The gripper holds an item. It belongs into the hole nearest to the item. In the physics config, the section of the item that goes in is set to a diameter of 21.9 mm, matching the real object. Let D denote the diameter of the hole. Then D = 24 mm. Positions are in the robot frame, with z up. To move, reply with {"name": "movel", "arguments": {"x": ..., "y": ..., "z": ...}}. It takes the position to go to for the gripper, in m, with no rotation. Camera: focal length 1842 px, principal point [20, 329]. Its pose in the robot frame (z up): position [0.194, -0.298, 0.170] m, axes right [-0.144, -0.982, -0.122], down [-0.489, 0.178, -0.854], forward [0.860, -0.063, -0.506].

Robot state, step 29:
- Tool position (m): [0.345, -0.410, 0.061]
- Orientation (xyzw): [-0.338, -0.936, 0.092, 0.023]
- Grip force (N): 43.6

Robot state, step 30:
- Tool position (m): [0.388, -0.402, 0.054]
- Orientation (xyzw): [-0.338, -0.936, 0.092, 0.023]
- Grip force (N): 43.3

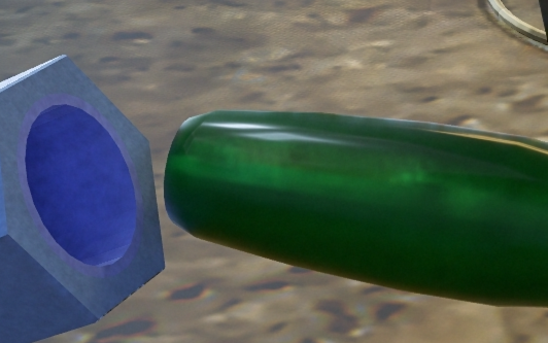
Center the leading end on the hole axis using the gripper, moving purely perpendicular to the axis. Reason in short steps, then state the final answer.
Now at [0.388, -0.402, 0.054]
Move by [-0.008, 0.009, 0.005]
x: 0.388 - 0.008 = 0.380
y: -0.402 + 0.009 = -0.393
z: 0.054 + 0.005 = 0.059
Answer: {"name": "movel", "arguments": {"x": 0.380, "y": -0.393, "z": 0.059}}
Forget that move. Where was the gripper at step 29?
[0.345, -0.410, 0.061]
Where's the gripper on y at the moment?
-0.402 m
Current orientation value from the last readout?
[-0.338, -0.936, 0.092, 0.023]
